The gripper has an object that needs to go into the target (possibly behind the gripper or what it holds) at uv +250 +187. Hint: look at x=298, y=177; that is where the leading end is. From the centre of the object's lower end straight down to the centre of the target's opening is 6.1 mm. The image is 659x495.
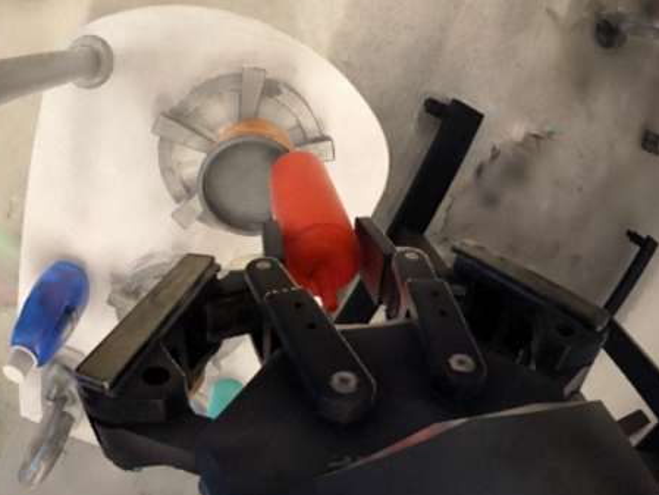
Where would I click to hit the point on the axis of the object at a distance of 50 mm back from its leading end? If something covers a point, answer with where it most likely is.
x=309, y=219
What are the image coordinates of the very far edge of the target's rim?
x=256, y=231
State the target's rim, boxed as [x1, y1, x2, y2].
[202, 140, 298, 231]
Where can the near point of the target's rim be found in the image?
x=244, y=141
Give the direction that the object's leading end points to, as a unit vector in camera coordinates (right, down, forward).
[0.02, -0.48, 0.88]
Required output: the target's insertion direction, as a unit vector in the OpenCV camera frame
[0.03, -0.40, 0.91]
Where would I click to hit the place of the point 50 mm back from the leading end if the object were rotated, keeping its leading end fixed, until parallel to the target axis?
x=308, y=211
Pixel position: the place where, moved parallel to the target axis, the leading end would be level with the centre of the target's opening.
x=297, y=174
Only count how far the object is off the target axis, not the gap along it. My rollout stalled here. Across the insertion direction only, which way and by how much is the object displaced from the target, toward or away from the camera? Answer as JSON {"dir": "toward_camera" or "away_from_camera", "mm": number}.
{"dir": "toward_camera", "mm": 5.4}
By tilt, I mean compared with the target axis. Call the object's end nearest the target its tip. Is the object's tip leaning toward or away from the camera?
It's leaning toward the camera.
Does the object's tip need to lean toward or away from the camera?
It needs to lean away from the camera.
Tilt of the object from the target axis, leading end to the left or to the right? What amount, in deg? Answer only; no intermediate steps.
0°
